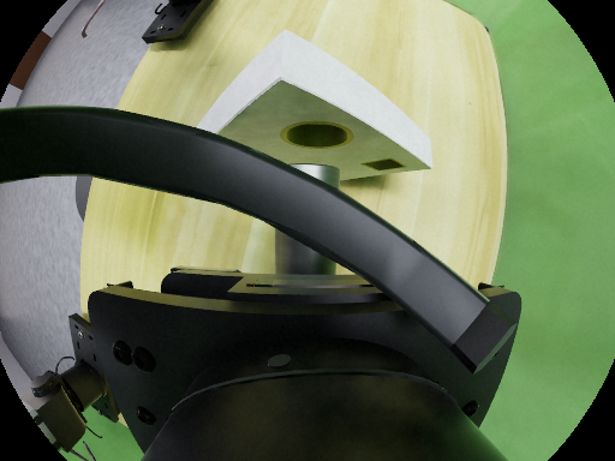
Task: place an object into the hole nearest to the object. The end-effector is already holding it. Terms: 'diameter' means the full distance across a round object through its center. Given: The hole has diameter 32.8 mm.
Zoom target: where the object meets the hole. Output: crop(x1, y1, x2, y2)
crop(190, 30, 470, 310)
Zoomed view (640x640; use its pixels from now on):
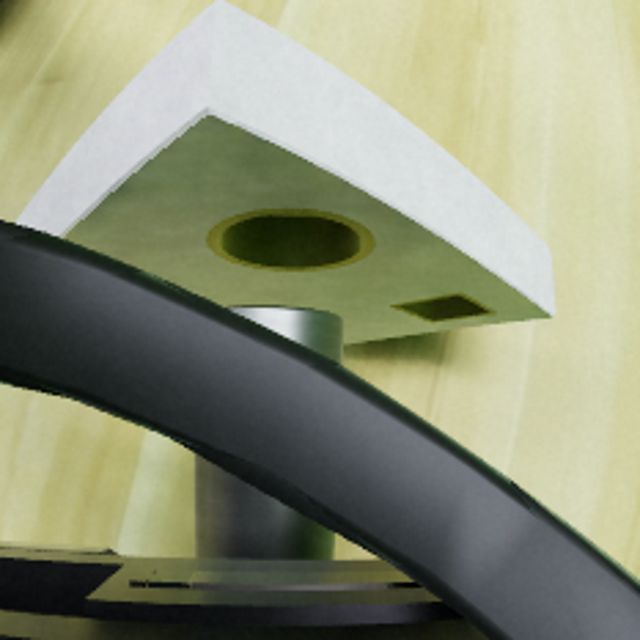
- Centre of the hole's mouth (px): (290, 244)
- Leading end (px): (270, 315)
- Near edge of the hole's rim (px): (292, 214)
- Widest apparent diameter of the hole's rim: 143 px
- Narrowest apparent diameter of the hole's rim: 54 px
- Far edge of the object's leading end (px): (271, 323)
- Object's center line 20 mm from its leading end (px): (267, 407)
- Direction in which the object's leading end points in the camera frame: [0.03, -0.99, -0.15]
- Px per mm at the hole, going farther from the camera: 1.6
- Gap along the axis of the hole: 18.2 mm
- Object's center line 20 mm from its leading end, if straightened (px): (268, 406)
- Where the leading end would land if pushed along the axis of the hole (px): (272, 238)
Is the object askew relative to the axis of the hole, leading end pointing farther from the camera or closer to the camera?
Closer
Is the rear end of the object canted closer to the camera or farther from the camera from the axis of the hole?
Farther
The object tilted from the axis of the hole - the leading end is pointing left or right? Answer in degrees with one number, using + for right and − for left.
0.2
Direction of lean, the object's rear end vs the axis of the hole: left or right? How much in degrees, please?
0.2° left
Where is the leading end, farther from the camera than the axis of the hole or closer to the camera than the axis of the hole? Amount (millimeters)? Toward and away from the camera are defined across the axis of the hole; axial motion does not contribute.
3.0 mm closer
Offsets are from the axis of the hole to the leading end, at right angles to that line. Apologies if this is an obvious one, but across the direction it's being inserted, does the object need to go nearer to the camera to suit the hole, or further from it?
further
